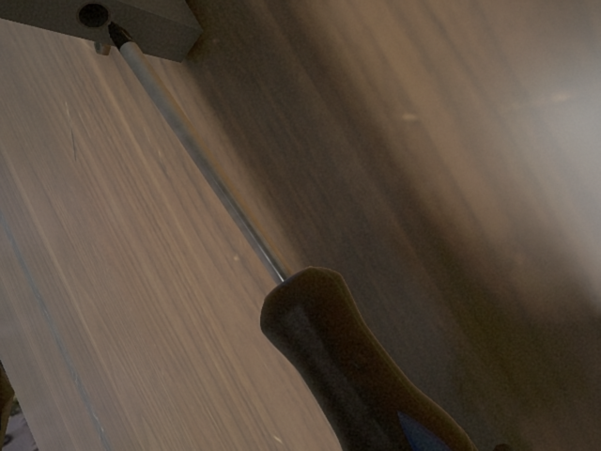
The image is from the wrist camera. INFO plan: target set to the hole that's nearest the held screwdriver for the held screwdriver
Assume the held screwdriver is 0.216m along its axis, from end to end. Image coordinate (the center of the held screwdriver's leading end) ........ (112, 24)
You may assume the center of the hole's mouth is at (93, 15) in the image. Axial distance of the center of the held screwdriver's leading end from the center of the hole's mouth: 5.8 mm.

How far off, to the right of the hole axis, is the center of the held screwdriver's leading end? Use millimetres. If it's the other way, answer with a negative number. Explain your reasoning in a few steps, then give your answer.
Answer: Leading end at (112, 24), hole at (93, 15)
Gap along the axis ≈ 5.8 mm
Pushed straight in, it lands at (104, 11)
Its miss has a component of 11.7 px to the right
Scale that way ≈ 3.1 px/mm
Offset = 11.7 / 3.1 = 3.8 mm
So: +3.8
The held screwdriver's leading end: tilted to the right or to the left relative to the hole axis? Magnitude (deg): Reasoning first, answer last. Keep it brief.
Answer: Leading end at (112, 24)
50 mm back along its center line: (192, 142)
If it were straight, that would be at (182, 148)
The difference has a component of 11.5 px to the right
At about 3.27 px/mm, that's 11.5 / 3.27 = 3.5 mm
Its tail end leans asin(3.5 / 50) = 4° that way, so its leading end points to the left
So: 4 deg left
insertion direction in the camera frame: [-0.51, -0.85, 0.15]
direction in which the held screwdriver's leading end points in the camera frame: [-0.57, -0.81, 0.14]
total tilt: 4 deg
